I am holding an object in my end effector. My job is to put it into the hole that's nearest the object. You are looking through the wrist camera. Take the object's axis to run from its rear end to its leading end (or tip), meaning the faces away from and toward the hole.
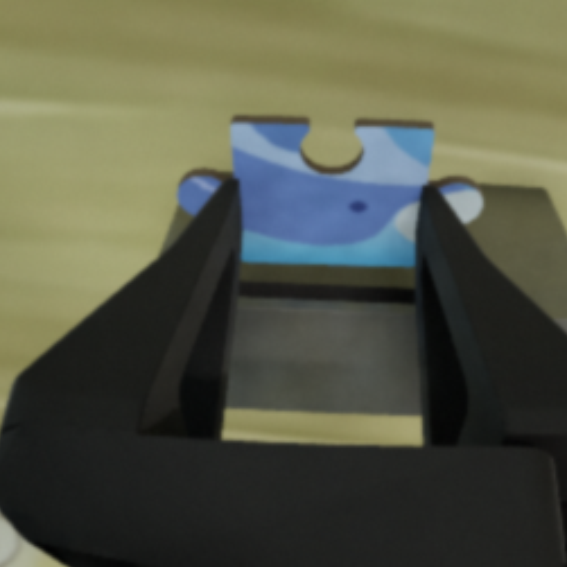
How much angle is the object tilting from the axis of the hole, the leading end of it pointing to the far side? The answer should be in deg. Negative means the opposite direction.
14
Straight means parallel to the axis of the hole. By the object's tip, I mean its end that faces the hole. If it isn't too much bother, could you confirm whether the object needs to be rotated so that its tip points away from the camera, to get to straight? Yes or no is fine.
No
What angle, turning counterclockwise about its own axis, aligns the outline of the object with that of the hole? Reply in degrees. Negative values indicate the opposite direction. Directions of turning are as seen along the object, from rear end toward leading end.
0
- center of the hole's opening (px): (341, 293)
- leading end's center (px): (328, 260)
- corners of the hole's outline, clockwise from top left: (200, 279), (482, 291), (486, 307), (196, 294)
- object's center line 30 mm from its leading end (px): (331, 158)
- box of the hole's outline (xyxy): [196, 279, 486, 307]
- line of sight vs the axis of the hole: 55 degrees
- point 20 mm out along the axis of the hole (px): (346, 218)
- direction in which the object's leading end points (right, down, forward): [-0.04, 0.67, 0.75]
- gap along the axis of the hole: 7.8 mm
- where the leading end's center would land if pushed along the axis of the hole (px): (326, 288)
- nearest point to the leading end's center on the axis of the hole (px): (343, 265)
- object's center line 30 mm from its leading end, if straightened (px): (334, 140)
